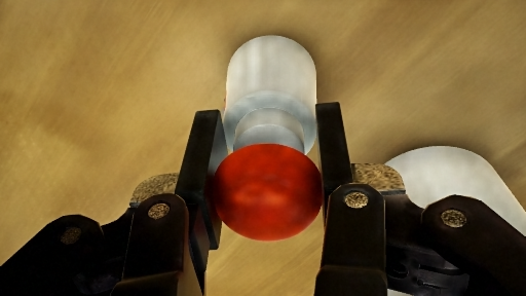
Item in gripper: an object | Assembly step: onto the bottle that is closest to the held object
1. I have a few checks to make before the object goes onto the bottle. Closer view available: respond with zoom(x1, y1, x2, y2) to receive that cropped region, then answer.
zoom(180, 60, 370, 250)
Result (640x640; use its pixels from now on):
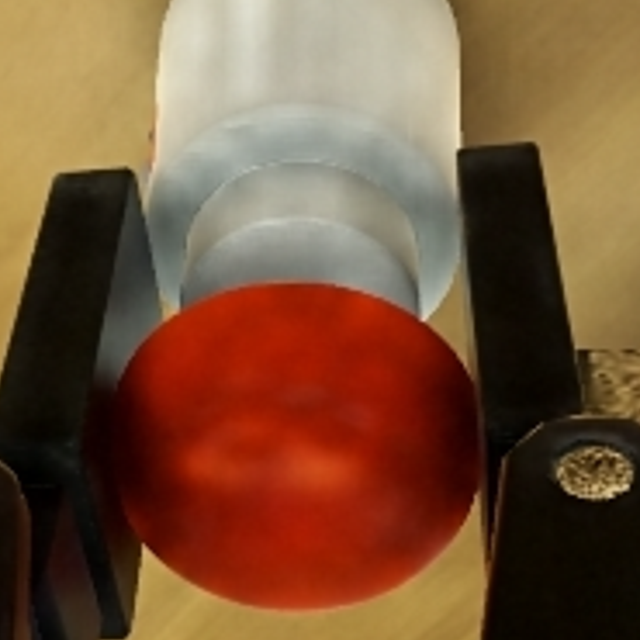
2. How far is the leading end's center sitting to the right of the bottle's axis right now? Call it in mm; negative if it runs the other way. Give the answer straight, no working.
0.1
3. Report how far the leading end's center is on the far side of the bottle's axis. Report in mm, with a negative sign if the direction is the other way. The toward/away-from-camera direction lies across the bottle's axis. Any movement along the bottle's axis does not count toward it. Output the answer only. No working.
-2.4
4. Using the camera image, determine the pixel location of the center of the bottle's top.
x=299, y=321
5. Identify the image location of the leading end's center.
x=296, y=423
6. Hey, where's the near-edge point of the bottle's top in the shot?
x=302, y=220
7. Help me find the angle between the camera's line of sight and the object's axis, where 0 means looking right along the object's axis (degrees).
43 degrees
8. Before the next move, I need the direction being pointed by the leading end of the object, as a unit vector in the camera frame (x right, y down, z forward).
[0.04, -0.62, 0.79]
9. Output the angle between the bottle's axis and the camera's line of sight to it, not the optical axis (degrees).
38 degrees
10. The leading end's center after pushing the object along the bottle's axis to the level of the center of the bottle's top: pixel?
x=301, y=300
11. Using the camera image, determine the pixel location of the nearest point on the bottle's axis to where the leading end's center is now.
x=294, y=445
